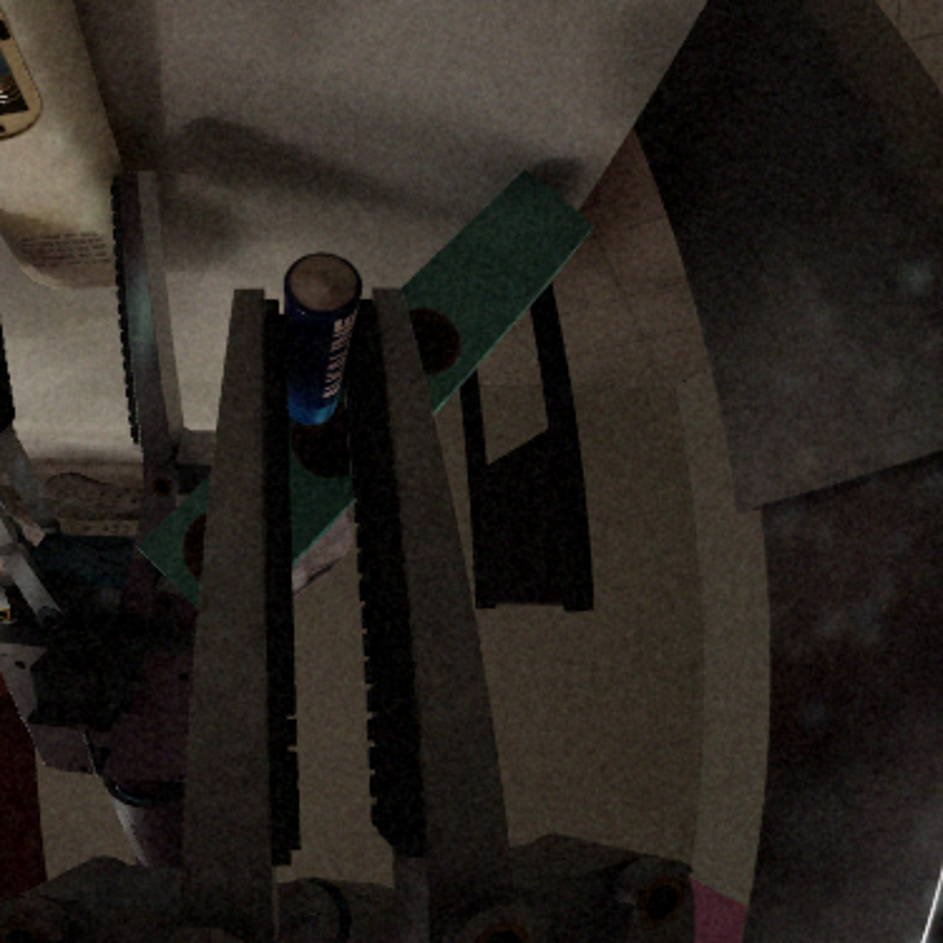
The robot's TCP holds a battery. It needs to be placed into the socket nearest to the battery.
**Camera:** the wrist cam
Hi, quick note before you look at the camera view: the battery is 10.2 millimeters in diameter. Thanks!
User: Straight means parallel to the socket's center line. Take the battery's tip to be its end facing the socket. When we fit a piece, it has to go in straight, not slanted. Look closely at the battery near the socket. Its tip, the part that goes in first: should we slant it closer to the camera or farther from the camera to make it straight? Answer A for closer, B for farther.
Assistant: B
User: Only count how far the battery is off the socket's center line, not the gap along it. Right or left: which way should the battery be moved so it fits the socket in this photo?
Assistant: right
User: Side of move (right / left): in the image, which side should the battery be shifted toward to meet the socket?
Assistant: Right
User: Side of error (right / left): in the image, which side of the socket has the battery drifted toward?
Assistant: Left
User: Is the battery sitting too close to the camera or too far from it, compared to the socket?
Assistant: Too far
